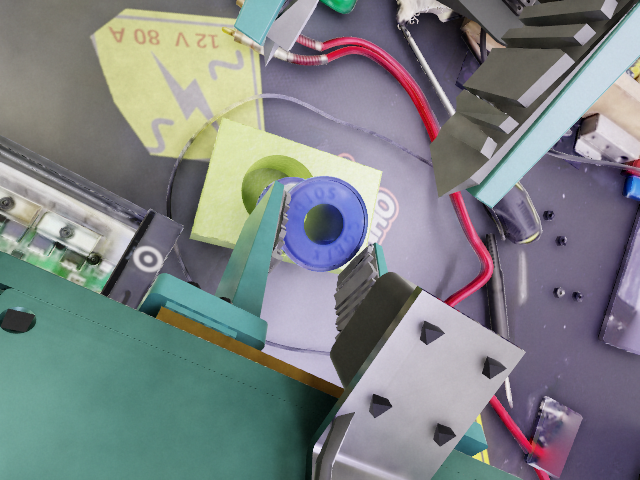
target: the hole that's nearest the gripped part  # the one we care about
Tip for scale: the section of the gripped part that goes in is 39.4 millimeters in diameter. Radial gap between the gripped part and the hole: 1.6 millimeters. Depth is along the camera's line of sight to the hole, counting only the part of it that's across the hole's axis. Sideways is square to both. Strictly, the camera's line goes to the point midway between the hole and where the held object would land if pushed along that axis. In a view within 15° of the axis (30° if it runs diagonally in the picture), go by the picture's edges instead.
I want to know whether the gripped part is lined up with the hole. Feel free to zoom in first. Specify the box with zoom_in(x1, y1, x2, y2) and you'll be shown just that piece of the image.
zoom_in(170, 120, 380, 330)
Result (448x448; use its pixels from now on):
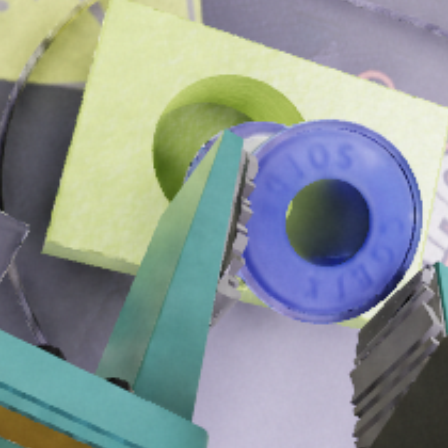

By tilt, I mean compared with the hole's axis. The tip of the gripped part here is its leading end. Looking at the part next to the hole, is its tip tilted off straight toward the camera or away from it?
Its tip is tilted off away from the camera.

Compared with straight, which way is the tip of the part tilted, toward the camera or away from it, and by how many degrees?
Away from the camera, 7°

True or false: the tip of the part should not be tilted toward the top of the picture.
True

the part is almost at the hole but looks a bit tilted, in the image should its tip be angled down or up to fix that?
its tip should be angled down.
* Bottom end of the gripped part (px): (260, 200)
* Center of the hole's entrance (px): (235, 155)
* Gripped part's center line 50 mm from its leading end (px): (323, 223)
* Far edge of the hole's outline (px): (302, 116)
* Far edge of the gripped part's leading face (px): (326, 162)
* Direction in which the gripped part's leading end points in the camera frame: [-0.31, -0.15, 0.94]
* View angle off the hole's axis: 17°
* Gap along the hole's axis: 0.0087 m
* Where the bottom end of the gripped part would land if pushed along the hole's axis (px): (251, 204)
